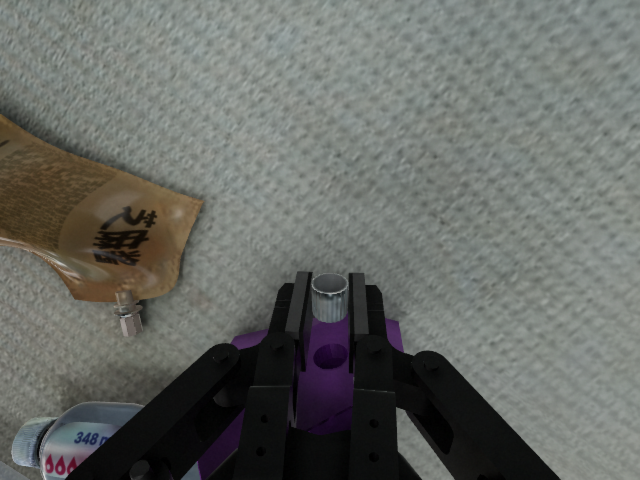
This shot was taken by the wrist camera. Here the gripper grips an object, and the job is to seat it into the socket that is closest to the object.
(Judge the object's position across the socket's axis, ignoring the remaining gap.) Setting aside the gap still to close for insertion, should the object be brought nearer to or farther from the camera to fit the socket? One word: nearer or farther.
farther
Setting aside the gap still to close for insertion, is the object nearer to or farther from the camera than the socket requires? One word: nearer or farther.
nearer
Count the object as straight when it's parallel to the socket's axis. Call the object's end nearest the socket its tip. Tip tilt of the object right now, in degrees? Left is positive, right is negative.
+10°
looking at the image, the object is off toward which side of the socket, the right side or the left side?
the right side
